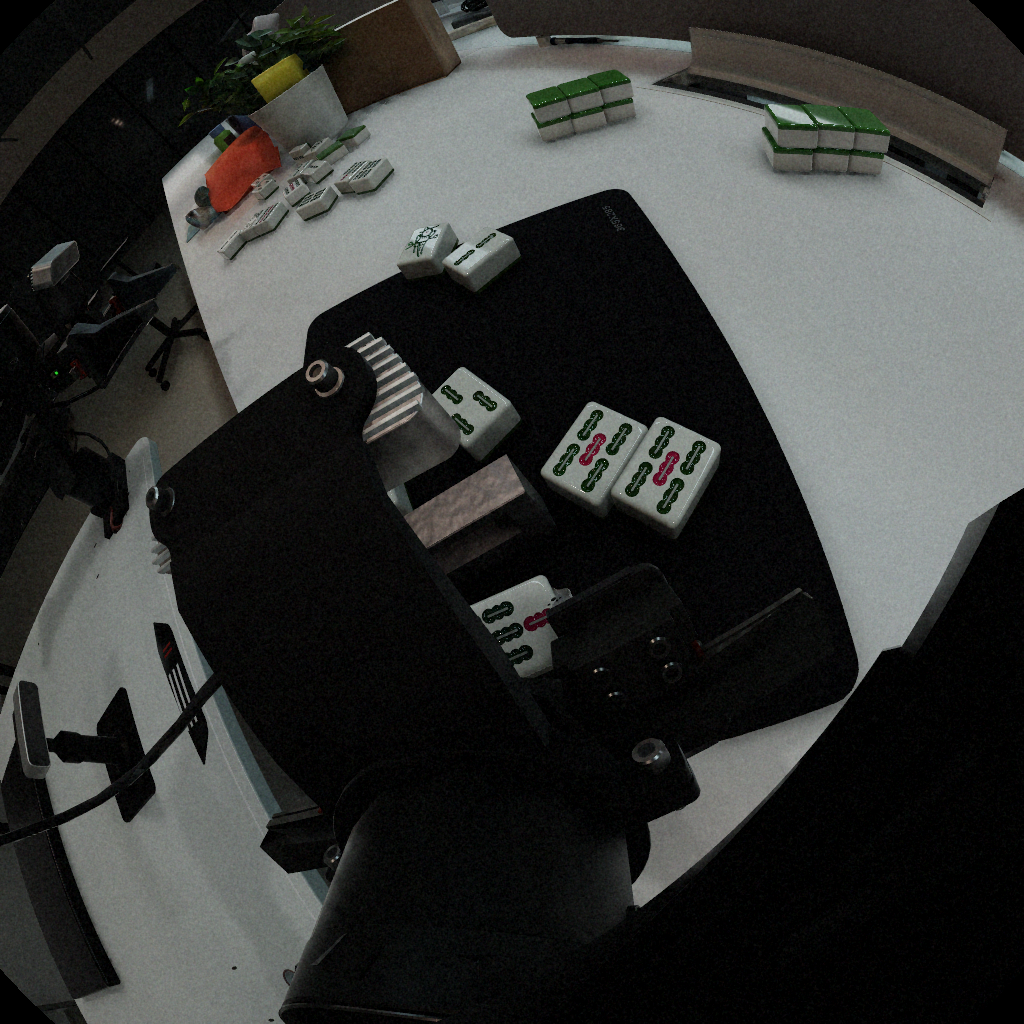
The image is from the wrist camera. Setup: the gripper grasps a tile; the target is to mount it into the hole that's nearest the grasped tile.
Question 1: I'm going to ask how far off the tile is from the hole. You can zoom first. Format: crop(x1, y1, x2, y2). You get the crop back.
crop(370, 430, 680, 740)
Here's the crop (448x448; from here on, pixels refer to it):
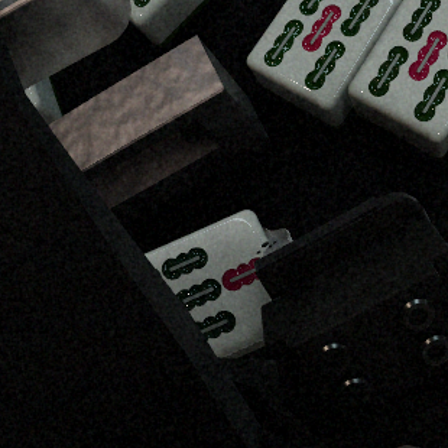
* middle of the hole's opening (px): (145,170)
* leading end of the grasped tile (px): (180,248)
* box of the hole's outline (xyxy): [63, 119, 223, 213]
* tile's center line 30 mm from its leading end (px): (223,348)
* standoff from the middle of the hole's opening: 28.5 mm
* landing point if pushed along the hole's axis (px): (144,162)
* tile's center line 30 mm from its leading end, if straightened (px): (223,347)
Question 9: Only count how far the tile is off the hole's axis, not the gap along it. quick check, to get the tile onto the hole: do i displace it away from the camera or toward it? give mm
away from the camera, 5.5 mm
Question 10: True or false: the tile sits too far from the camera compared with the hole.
False
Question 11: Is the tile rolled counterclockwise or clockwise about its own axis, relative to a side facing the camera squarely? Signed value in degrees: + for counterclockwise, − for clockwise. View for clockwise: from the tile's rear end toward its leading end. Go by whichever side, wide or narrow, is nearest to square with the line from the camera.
4
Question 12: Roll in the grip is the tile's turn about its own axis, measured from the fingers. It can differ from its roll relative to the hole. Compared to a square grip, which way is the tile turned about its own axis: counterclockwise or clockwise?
clockwise
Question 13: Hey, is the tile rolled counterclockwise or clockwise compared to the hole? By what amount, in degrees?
clockwise, 13 degrees
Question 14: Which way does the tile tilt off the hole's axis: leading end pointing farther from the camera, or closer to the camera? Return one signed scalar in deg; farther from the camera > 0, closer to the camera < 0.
-1
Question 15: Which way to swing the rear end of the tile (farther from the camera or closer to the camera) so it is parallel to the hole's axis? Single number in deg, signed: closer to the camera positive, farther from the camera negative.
1
